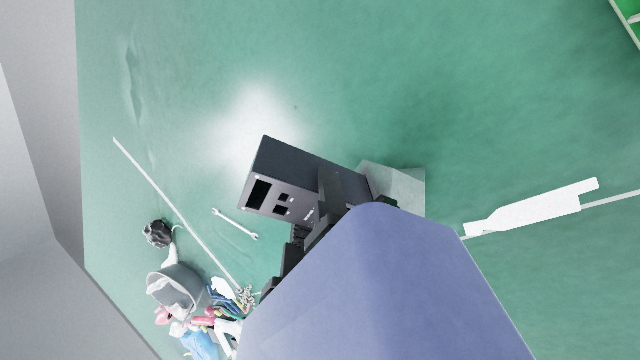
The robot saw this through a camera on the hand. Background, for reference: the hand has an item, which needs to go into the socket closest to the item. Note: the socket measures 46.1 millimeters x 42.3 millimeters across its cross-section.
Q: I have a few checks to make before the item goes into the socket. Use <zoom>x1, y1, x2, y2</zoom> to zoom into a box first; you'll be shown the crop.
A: <zoom>200, 110, 430, 340</zoom>
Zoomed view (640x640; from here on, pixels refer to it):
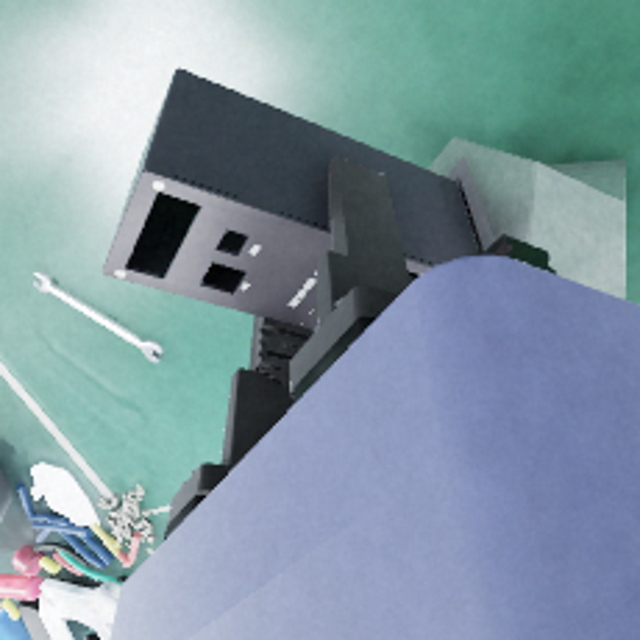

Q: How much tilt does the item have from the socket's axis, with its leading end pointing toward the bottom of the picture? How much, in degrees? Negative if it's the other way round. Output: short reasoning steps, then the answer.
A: Leading end at [436, 268]
50 mm back along its center line: [297, 221]
If it were straight, that would be at [297, 220]
The difference has a component of 0.9 px toward the bottom of the picture
At about 3.42 px/mm, that's 0.9 / 3.42 = 0.3 mm
Its back end leans asin(0.3 / 50) = 0° that way
Answer: 0

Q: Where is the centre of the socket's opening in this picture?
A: [434, 264]

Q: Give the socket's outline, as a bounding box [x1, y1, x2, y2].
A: [391, 175, 494, 359]

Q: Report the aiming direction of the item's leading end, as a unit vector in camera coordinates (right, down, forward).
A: [0.88, 0.32, 0.35]

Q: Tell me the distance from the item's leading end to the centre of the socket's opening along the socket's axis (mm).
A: 0.4

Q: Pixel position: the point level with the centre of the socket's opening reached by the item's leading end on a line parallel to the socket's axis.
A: [437, 268]
